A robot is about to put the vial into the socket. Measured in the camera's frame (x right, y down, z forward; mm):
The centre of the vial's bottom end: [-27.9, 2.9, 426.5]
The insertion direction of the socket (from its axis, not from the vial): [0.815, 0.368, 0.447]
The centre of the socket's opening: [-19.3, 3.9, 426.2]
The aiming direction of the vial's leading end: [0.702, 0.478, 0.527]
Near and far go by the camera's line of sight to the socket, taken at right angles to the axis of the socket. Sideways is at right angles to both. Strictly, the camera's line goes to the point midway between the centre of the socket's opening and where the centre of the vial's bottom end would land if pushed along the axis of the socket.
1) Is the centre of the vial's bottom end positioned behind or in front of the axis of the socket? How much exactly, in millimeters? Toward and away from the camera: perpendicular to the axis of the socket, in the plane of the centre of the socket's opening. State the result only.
behind, 4.0 mm

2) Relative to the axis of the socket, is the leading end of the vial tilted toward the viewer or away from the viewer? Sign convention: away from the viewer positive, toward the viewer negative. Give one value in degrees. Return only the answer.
+6

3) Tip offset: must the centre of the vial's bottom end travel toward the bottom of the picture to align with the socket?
no

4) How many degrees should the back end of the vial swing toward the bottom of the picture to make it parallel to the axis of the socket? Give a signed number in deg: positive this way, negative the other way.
+8
